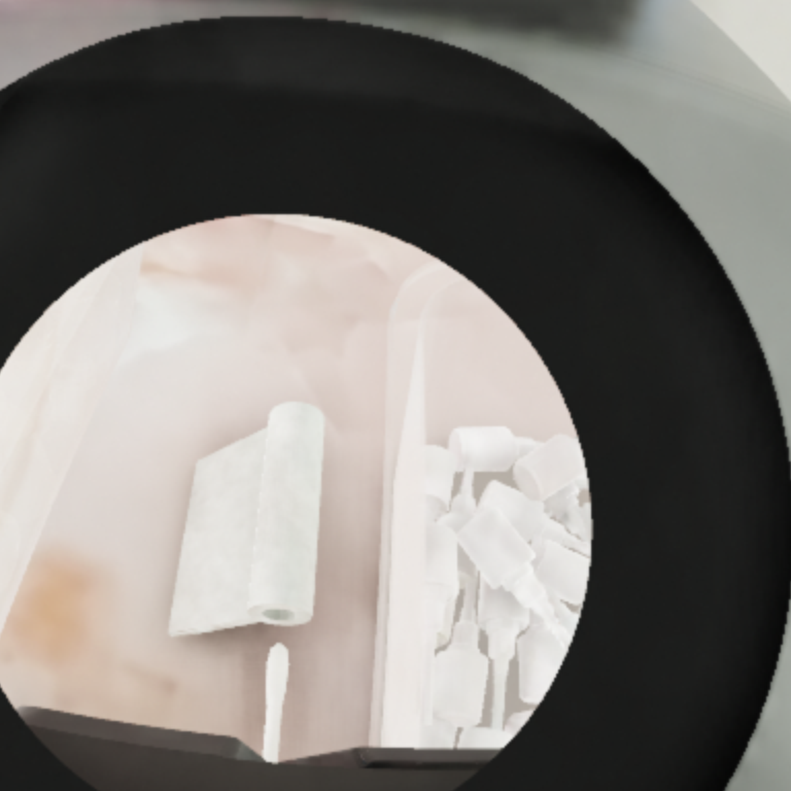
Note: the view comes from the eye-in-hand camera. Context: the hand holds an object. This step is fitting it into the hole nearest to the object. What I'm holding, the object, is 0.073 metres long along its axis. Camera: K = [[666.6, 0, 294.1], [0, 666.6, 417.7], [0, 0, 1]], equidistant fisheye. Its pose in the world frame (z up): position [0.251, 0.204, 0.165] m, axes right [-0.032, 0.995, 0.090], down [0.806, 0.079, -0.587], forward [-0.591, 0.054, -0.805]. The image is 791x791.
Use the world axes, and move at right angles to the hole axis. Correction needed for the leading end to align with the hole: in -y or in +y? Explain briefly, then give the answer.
Move right ≈ -0.5 mm, along [0.04, 1.00, 0.04]
Move away from the camera ≈ -4.8 mm, along [0.00, 0.04, -1.00]
y: -0.5 × 1.0 + -4.8 × 0.04 = -0.7 mm
Answer: -y
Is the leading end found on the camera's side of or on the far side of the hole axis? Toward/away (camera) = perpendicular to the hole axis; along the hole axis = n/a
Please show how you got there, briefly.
Leading end at [279, 644], hole at [279, 614]
Gap along the axis ≈ 4.6 mm
Pushed straight in, it lands at [281, 622]
Its miss has a component of 7.8 px away from the camera
Scale that way ≈ 1.62 px/mm
Offset = 7.8 / 1.62 = 4.8 mm
Answer: Far side
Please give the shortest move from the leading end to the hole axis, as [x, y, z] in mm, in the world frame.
[0.0, -0.7, 4.8]
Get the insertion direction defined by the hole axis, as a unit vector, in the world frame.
[-1.00, 0.04, 0.00]
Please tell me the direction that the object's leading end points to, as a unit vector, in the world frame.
[-1.00, 0.03, 0.00]
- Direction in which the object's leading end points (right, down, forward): [0.07, -0.80, 0.59]
